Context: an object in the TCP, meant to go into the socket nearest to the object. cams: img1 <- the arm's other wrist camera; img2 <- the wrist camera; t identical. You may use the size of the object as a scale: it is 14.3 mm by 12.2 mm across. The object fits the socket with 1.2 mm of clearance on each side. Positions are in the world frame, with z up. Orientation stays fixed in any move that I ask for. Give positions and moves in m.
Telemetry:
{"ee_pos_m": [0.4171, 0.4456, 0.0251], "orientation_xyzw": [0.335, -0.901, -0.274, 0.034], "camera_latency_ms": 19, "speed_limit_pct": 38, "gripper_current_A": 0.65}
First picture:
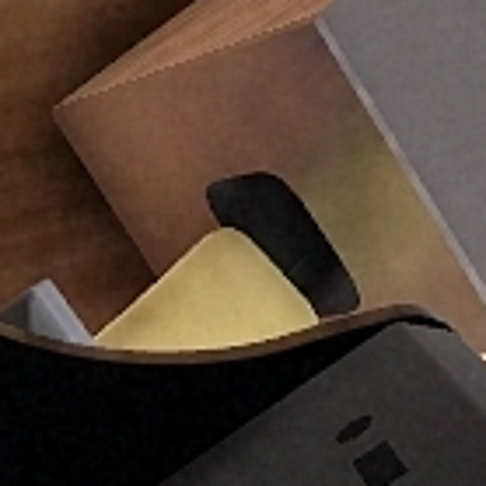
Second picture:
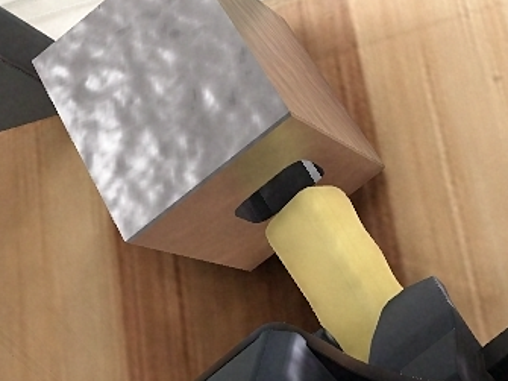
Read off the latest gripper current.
0.65 A
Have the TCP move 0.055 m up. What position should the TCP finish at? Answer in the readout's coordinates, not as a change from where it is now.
[0.4171, 0.4456, 0.0801]
